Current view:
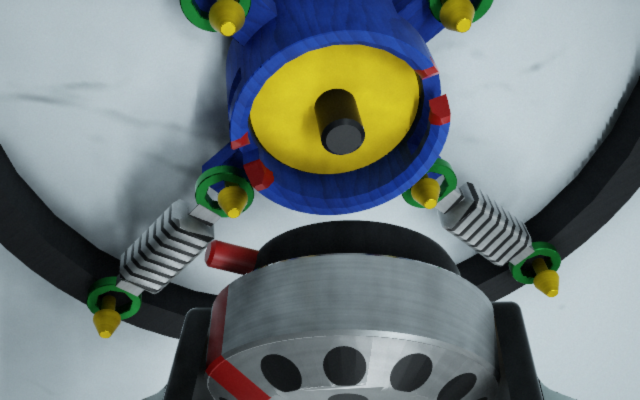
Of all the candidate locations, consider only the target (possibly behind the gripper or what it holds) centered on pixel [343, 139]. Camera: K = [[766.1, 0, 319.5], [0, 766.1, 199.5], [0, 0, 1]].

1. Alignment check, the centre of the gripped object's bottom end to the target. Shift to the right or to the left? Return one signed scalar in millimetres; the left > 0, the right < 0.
-5.6
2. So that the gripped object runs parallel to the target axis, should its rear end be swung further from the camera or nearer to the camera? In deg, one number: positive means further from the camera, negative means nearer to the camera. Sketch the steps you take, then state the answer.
If it were straight, the gripped object would be seen about 47° from end-on
It's seen about 62° from end-on
Its rear end leans 62 - 47 = 15° further from the camera, so its leading end points nearer to the camera
Final answer: -15
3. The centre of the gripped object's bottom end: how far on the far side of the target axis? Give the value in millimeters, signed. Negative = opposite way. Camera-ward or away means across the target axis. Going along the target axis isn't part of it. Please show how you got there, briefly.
Leading end at (352, 272), target at (343, 139)
Gap along the axis ≈ 40.6 mm
Pushed straight on, it lands at (328, 166)
Its miss has a component of 23.0 px further from the camera
Scale that way ≈ 2.92 px/mm
Offset = 23.0 / 2.92 = 7.9 mm
Final answer: +7.9
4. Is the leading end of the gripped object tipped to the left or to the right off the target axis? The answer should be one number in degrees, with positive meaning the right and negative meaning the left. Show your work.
Leading end at (352, 272)
20 mm back along its center line: (351, 352)
If it were straight, that would be at (366, 338)
The difference has a component of 18.5 px to the left
At about 4.6 px/mm, that's 18.5 / 4.6 = 4.0 mm
Its rear end leans asin(4.0 / 20) = 12° that way, so its leading end points to the right
Final answer: +12
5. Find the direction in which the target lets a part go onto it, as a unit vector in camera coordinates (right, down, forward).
[-0.13, -0.64, 0.76]
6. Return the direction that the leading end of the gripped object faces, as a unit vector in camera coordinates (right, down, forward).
[0.03, -0.83, 0.55]
